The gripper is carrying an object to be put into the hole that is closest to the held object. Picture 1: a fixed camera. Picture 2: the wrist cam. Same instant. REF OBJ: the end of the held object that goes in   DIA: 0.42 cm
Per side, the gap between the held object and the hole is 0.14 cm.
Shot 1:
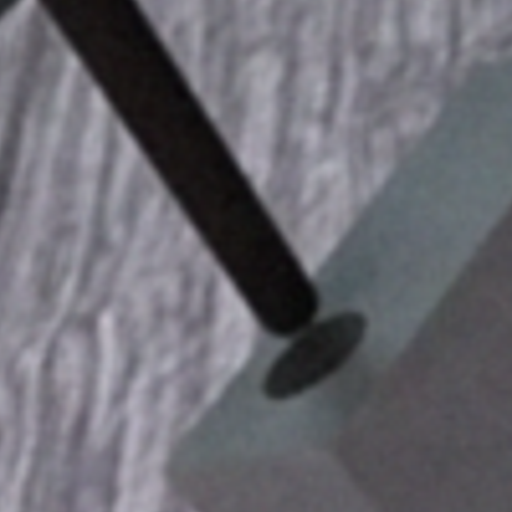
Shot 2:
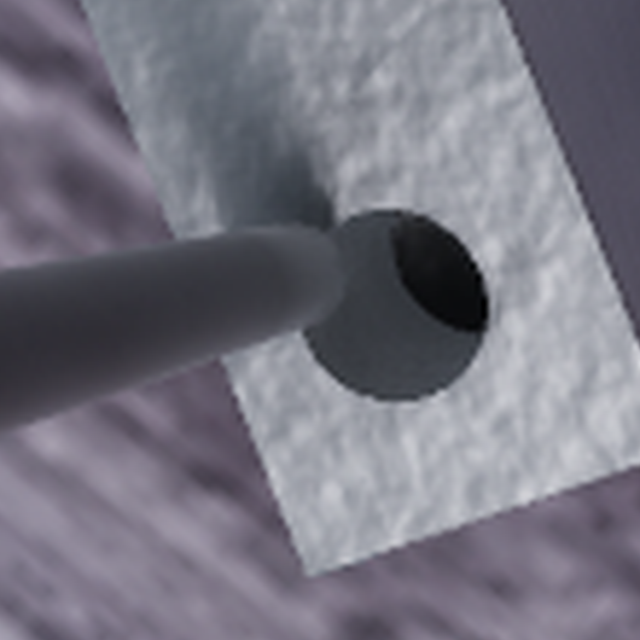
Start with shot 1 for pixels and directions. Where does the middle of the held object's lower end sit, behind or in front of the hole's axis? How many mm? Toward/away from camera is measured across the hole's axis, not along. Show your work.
Shot 1: leading end at (298, 322), hole at (314, 355)
Shot 2: leading end at (300, 274), hole at (391, 305)
Let g be the gap along the axis, d the offset away from shot 1's camera, and s the offset to the right in shot 1
s ≈ 0.4 mm
In shot 1 it looks 2.0 mm out along the axis: 0.92 g + 0.38 d = 2.0
In shot 2 it looks -2.8 mm across the axis (down is positive): -0.75 d - 0.66 s = -2.8
Solving: g = 0.8 mm, d = 3.4 mm
So: behind, 3.4 mm

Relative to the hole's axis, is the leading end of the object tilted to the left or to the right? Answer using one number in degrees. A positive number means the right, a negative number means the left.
-5
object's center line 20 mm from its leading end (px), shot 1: (105, 27)
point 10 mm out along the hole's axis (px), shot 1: (208, 219)
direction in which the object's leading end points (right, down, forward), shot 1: [0.54, 0.75, 0.39]
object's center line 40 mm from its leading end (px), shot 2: (4, 349)
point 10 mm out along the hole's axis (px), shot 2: (331, 347)
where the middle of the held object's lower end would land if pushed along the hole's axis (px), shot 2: (305, 270)
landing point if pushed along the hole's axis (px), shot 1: (306, 332)

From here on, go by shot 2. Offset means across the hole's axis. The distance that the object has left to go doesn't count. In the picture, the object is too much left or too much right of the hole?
Too much left

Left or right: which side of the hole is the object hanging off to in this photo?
left
